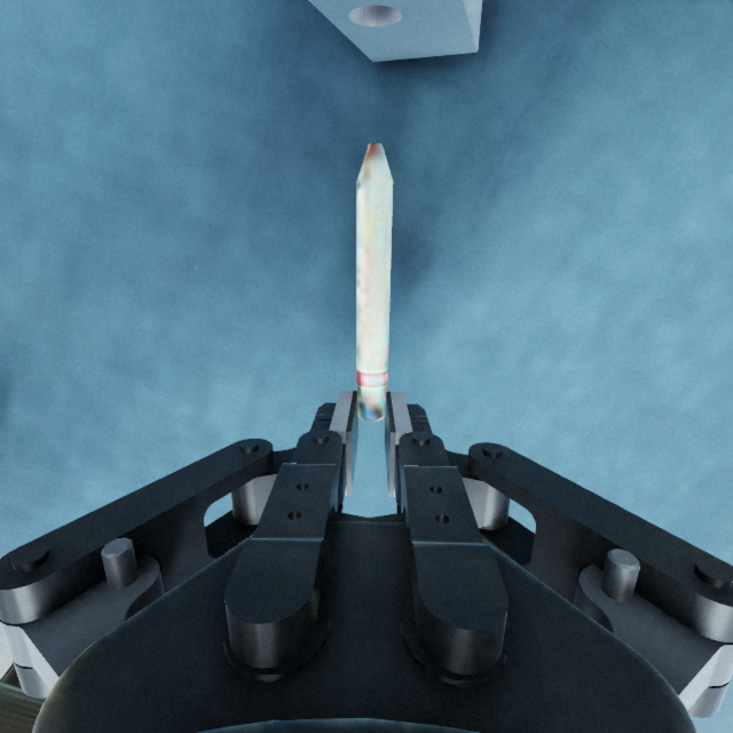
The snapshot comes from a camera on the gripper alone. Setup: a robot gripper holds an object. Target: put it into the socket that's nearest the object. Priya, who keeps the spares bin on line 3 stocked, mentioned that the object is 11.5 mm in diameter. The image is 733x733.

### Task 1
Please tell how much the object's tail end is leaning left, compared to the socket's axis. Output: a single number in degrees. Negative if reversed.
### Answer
0
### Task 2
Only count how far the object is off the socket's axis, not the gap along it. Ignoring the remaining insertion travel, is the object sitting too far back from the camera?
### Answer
No.
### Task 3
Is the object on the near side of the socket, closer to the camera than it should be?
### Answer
Yes
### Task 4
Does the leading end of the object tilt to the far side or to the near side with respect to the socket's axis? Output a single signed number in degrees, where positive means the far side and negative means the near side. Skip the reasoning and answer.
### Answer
+5
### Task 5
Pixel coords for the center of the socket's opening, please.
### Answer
(375, 16)
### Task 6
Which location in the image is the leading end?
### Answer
(375, 143)
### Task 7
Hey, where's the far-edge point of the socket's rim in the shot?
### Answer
(375, 26)
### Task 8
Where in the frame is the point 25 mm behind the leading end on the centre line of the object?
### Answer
(374, 228)
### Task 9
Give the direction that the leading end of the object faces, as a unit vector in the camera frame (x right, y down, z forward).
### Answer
[0.01, -0.95, -0.30]
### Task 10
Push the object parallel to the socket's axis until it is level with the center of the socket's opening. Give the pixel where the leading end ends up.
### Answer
(376, 14)
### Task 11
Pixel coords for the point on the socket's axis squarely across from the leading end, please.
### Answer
(374, 144)
